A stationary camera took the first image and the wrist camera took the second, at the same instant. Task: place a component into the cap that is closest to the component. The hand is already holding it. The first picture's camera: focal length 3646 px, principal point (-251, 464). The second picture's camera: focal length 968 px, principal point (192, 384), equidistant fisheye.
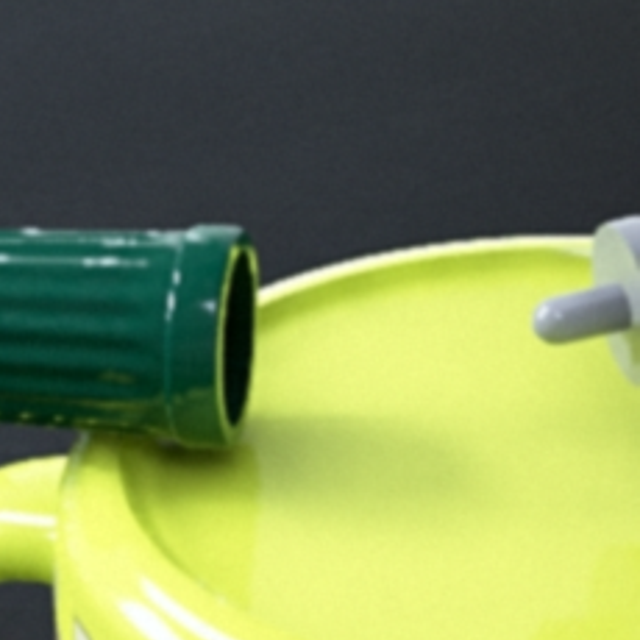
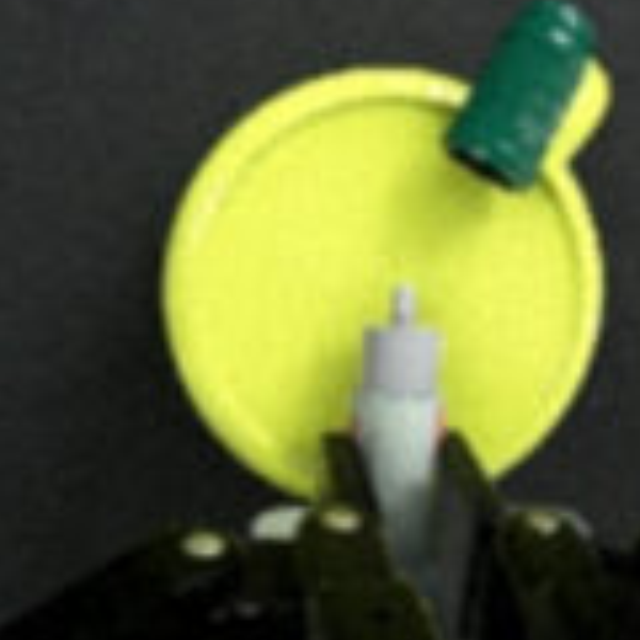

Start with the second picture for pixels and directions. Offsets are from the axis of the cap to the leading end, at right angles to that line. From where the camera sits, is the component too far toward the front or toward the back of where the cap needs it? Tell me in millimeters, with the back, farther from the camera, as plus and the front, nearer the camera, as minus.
-4.6 mm
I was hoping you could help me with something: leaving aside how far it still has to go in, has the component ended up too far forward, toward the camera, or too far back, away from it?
forward
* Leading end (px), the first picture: (532, 327)
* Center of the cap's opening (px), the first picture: (238, 338)
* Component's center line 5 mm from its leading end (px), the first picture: (592, 313)
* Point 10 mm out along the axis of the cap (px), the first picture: (358, 344)
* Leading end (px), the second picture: (404, 283)
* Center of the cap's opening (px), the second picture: (481, 169)
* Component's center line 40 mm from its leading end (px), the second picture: (391, 511)
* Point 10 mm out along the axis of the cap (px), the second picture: (454, 218)
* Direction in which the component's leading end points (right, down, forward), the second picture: [0.03, -0.99, -0.13]
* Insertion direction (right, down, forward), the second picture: [0.48, -0.86, -0.18]
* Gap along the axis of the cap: 24.6 mm
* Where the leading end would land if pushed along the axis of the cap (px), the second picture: (474, 160)
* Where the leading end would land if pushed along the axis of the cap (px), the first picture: (230, 312)
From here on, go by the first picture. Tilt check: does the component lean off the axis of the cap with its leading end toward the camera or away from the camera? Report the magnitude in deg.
Toward, 22.7 degrees
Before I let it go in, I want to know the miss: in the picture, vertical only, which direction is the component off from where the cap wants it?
Up
